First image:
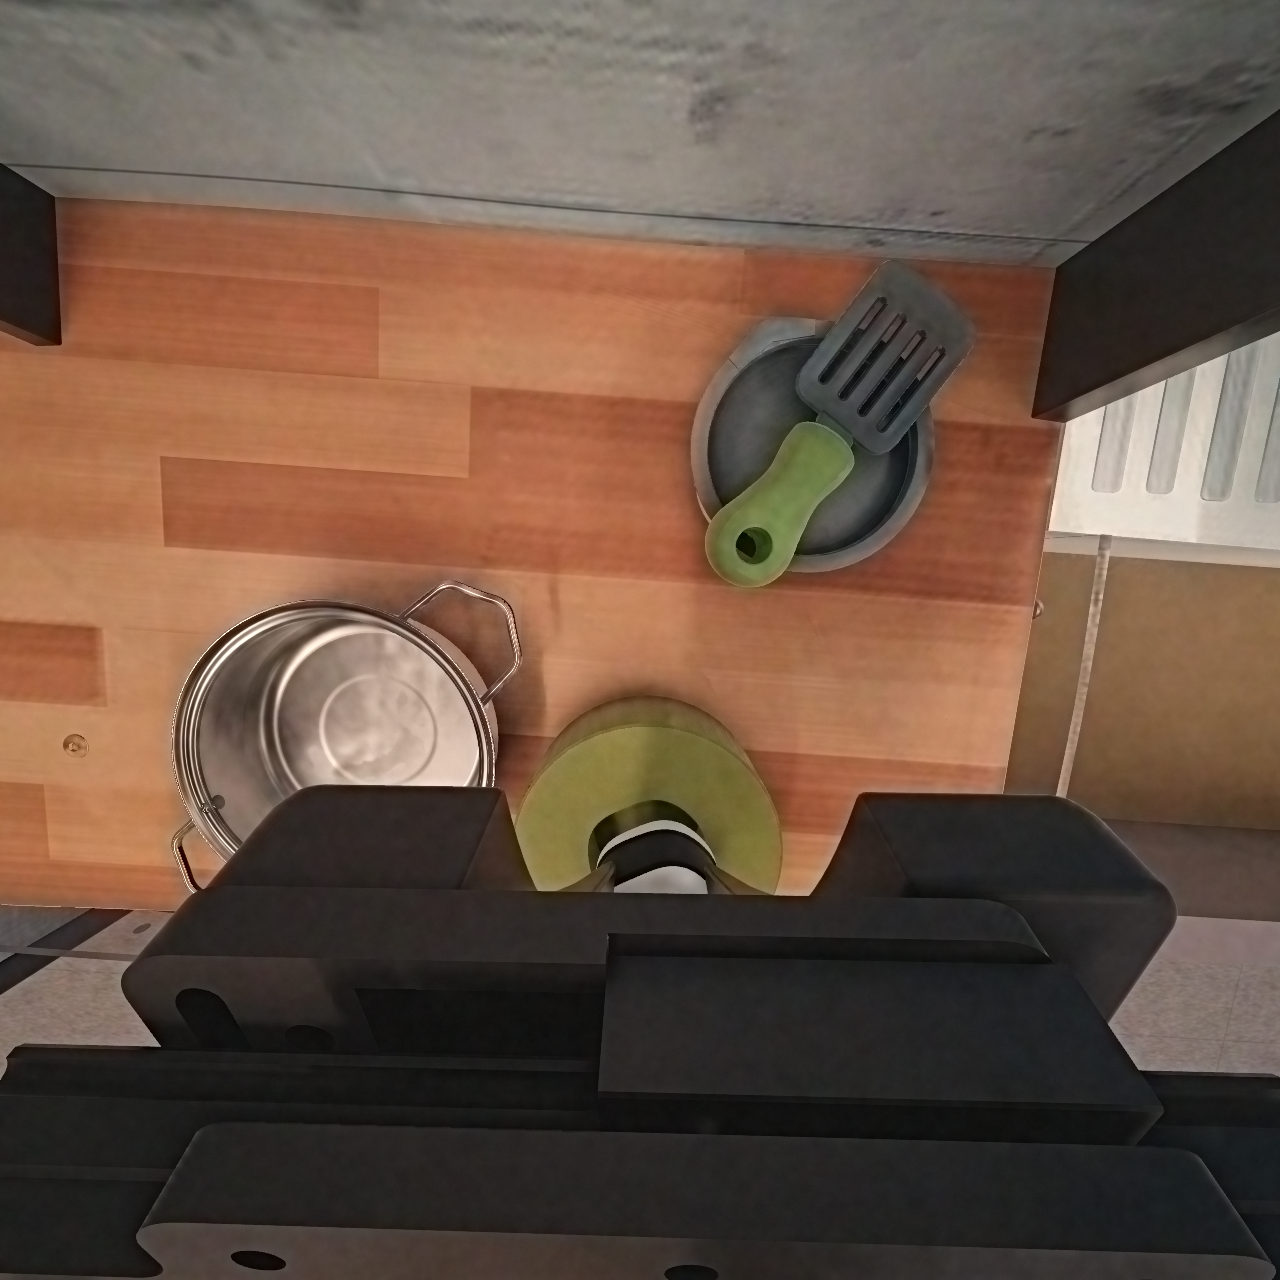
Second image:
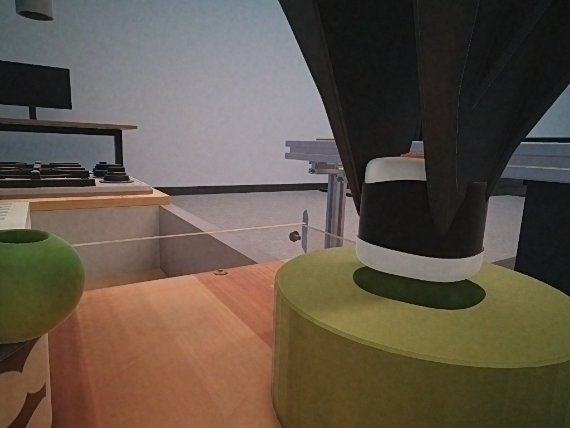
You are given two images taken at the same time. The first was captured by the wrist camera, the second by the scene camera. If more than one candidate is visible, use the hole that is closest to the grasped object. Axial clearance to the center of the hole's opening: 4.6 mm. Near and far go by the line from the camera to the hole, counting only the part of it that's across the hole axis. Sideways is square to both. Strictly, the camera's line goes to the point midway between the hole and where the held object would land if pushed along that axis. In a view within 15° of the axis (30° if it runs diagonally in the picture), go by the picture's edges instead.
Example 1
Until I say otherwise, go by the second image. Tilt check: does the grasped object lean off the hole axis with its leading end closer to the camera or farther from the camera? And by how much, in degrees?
0 degrees
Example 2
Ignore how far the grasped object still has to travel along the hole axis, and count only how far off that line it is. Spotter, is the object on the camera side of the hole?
No
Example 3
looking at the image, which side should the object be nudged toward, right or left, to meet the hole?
right
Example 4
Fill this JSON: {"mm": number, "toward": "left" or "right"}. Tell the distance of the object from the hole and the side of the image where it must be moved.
{"mm": 0.9, "toward": "right"}
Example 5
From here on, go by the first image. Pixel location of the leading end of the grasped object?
(656, 872)
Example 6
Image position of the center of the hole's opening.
(647, 856)
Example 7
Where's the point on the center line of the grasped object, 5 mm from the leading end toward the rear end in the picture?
(656, 882)
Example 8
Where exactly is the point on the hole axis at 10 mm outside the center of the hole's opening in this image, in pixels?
(647, 874)
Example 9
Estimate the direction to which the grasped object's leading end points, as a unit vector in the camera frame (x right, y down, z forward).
[0.00, -0.13, 0.99]
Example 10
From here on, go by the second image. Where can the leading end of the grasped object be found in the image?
(414, 263)
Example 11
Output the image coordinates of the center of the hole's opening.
(415, 282)
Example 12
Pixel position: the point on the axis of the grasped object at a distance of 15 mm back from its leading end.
(419, 214)
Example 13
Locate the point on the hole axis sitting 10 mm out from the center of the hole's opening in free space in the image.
(419, 249)
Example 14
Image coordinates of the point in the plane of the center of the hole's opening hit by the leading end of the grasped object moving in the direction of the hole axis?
(413, 278)
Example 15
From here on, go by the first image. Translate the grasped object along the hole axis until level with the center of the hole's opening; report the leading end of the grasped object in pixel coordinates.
(655, 864)
